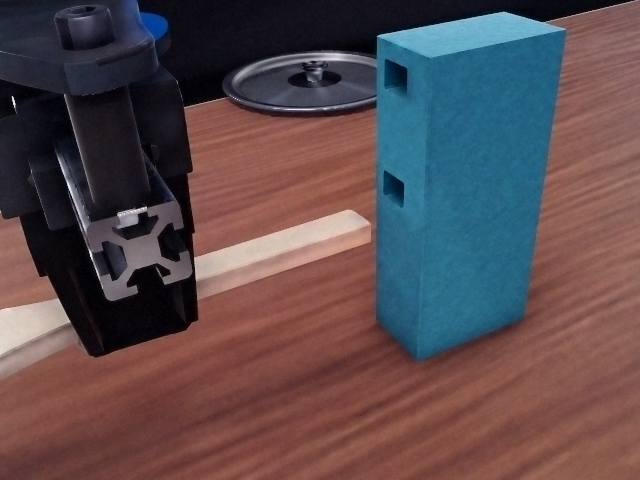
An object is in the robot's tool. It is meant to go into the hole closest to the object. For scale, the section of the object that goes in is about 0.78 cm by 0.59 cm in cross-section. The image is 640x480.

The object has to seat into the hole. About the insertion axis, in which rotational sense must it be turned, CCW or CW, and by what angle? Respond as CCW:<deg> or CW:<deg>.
CCW:6
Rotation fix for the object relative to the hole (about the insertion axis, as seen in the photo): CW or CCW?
CCW
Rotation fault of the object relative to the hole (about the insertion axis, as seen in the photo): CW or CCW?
CW
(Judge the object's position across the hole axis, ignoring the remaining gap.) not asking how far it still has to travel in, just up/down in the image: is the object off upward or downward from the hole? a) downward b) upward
a
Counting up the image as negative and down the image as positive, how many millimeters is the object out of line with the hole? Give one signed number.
+6.0 mm
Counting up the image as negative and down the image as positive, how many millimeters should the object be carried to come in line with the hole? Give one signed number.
-6.0 mm
